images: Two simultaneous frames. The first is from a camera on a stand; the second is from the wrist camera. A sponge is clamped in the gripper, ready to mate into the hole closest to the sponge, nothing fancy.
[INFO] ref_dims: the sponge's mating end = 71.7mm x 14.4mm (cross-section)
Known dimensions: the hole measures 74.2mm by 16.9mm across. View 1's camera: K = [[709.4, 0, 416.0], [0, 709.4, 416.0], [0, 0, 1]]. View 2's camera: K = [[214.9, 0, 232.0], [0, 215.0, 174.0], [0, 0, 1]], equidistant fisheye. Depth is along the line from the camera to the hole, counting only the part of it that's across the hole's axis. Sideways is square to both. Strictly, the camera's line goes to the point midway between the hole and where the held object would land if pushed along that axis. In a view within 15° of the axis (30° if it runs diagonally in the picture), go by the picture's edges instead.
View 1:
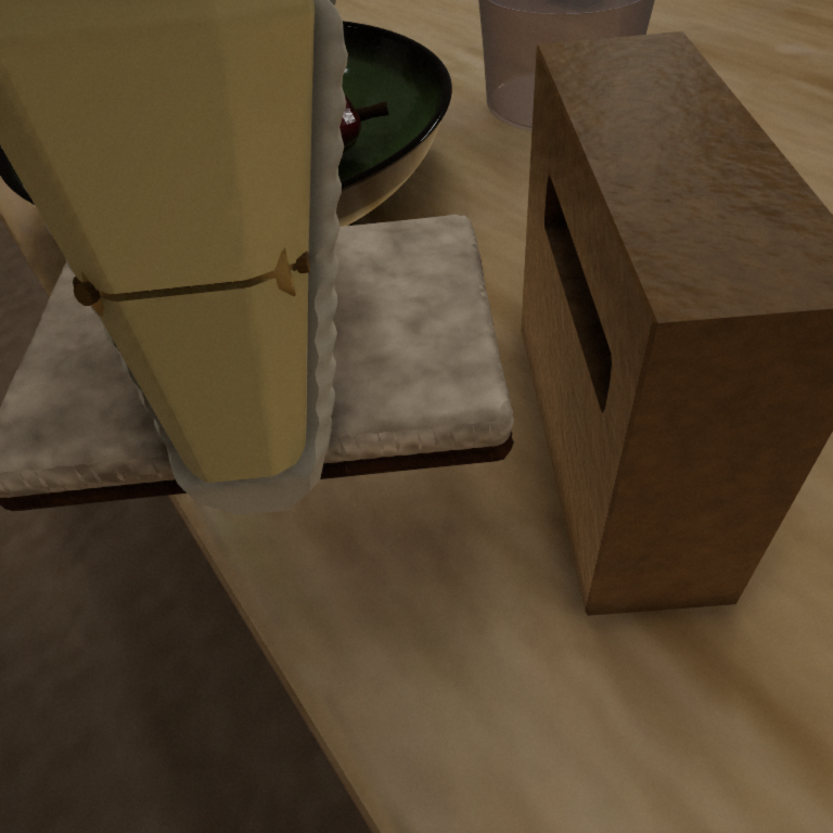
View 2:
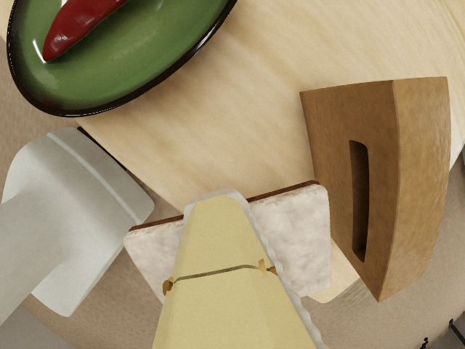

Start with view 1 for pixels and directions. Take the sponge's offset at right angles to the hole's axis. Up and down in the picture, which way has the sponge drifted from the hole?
Down
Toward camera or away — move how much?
10 mm away from the camera.
